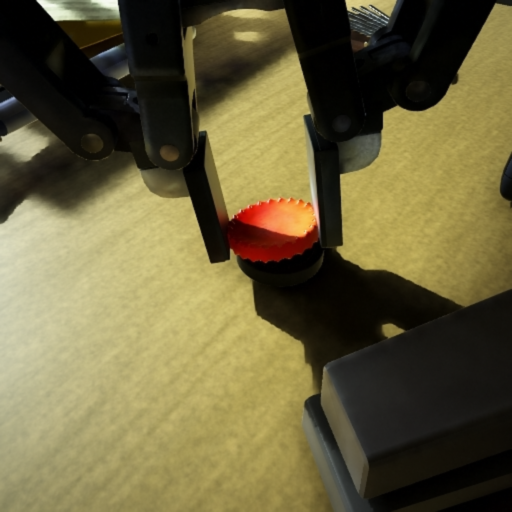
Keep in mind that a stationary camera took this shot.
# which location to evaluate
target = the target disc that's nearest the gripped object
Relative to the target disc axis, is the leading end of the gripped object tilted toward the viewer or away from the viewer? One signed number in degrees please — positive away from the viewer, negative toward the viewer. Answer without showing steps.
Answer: -10
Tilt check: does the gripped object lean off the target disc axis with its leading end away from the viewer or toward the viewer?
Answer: Toward
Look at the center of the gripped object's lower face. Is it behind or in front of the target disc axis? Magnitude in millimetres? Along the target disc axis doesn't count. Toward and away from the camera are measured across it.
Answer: In front, 4 mm
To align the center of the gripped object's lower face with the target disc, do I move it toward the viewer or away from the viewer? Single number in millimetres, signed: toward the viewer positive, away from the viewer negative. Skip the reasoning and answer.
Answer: -4
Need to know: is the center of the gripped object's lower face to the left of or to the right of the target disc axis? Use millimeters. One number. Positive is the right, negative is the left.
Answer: -2
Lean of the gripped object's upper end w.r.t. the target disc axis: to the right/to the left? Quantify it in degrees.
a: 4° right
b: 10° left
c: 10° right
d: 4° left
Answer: b
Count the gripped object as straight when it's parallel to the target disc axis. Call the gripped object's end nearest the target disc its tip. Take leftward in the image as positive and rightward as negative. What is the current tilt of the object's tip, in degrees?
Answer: -10°
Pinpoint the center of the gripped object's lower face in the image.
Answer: (274, 236)
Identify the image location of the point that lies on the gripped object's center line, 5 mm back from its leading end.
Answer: (272, 223)
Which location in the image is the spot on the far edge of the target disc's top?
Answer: (280, 212)
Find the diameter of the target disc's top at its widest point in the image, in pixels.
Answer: 89 px
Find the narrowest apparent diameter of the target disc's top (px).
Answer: 61 px
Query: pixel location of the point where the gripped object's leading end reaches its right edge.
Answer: (321, 230)
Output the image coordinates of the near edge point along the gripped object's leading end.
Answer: (272, 263)
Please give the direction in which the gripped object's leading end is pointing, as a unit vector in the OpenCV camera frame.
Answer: [0.17, 0.81, 0.56]
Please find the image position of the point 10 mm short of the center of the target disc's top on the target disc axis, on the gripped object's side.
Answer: (280, 220)
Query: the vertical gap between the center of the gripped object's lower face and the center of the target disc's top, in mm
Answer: 6 mm
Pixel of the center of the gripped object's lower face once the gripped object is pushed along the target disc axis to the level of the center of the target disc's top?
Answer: (274, 248)
